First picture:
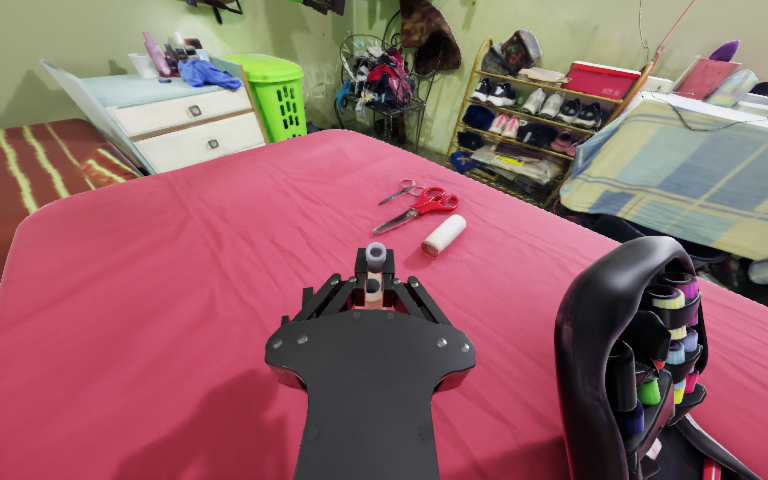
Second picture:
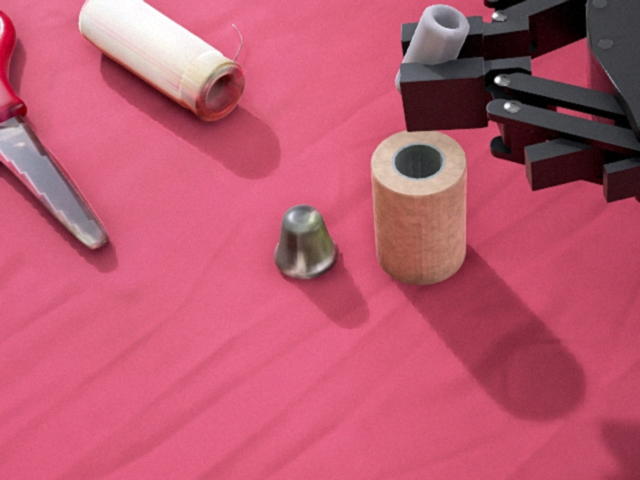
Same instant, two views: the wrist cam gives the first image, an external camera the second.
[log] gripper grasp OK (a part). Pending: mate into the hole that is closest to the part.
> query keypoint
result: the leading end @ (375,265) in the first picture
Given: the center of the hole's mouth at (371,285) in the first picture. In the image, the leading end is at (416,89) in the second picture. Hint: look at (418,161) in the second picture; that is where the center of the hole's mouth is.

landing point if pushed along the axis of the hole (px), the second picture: (418,154)
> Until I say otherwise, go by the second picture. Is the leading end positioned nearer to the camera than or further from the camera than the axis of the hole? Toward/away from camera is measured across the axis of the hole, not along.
further
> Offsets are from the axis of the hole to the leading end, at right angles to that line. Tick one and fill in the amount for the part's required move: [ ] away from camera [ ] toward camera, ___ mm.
Toward camera, 2.5 mm
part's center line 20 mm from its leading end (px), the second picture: (441,33)
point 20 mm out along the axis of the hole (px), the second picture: (417,108)
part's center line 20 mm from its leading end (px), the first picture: (375,254)
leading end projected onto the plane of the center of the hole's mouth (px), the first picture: (374,285)
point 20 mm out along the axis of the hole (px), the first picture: (371,269)
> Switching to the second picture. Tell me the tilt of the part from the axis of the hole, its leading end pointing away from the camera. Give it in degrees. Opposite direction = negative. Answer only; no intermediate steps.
0
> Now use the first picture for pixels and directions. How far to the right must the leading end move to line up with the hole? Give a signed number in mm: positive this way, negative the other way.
-2.5
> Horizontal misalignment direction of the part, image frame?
right
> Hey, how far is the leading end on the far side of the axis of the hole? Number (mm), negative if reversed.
+0.1
